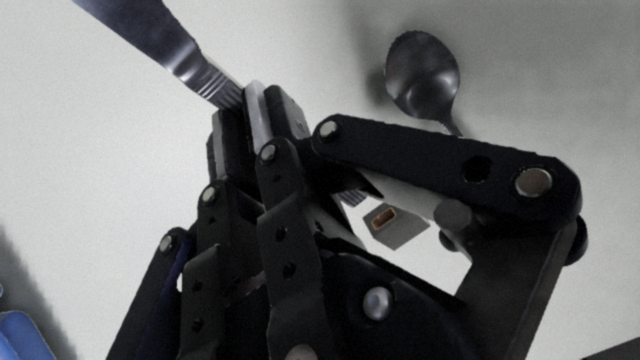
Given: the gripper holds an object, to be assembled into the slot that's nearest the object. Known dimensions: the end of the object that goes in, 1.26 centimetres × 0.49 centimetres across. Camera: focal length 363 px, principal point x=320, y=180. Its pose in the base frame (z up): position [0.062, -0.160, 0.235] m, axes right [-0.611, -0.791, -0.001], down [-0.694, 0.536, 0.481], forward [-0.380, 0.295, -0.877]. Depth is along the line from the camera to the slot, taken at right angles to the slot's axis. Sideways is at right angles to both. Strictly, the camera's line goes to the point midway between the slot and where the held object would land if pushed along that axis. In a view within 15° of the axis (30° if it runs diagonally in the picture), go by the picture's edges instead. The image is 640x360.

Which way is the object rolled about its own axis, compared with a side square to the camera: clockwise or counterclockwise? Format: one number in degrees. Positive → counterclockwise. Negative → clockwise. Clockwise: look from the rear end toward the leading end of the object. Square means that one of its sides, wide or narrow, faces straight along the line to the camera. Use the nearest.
-17

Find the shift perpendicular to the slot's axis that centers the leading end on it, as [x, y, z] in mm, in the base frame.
[-2.7, -2.4, 4.9]

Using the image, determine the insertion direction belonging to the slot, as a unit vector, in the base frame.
[-0.88, 0.00, -0.48]

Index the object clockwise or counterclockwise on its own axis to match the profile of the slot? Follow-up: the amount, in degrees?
Clockwise, 1°

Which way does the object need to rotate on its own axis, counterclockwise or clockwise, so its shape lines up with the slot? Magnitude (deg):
Clockwise, 1°

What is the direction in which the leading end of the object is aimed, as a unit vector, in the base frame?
[-0.88, 0.02, -0.47]

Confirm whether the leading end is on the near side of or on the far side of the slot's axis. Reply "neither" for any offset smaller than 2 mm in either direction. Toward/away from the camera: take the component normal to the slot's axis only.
Far side

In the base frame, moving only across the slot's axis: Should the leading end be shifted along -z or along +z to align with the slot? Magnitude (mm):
+z, 5 mm

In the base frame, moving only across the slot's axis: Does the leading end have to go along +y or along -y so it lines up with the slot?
-y

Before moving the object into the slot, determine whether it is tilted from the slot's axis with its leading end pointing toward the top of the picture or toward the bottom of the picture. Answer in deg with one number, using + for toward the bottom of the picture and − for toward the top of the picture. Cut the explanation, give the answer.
1

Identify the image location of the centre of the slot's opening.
x=383, y=218

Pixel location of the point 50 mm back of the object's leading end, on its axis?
x=311, y=162

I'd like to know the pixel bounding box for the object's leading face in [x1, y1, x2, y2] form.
[349, 192, 368, 208]

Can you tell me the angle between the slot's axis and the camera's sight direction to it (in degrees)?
30°

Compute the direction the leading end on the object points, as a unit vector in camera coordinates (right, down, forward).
[0.53, 0.40, 0.75]

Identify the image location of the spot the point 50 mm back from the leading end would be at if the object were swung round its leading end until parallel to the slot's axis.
x=310, y=164

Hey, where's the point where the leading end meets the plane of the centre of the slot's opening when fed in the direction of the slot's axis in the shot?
x=376, y=213
